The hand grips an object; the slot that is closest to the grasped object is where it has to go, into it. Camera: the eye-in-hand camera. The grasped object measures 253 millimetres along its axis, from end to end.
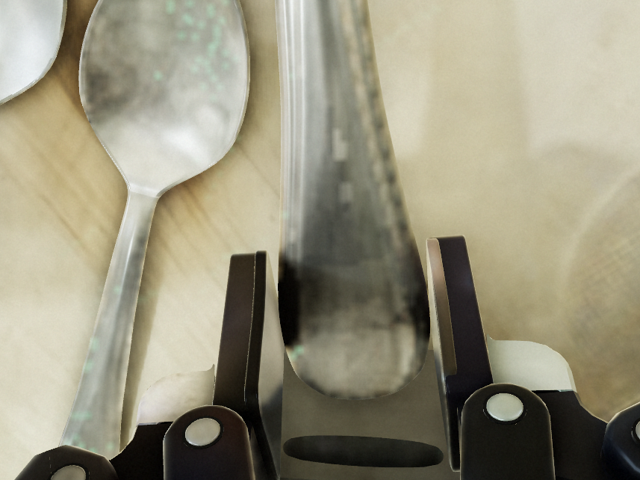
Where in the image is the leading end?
(362, 397)

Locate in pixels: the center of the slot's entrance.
(363, 451)

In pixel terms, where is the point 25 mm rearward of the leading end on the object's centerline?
(351, 283)

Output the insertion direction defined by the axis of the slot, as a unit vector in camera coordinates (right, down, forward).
[-0.04, 0.93, 0.37]

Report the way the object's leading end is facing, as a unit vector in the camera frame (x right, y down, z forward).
[0.09, 0.89, 0.44]

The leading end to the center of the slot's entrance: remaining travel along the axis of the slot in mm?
10.8 mm

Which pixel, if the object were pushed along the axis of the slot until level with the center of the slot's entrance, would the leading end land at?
(359, 444)

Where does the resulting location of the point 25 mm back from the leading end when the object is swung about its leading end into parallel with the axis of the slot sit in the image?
(369, 278)

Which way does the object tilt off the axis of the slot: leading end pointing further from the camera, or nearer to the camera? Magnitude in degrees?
5 deg further

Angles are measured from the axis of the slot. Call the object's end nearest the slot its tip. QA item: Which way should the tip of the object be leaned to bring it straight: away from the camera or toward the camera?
The tip should be leaned 5° toward the camera.

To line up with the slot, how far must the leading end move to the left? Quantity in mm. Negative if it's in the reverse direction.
-0.8

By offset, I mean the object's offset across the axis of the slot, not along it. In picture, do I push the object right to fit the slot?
Yes
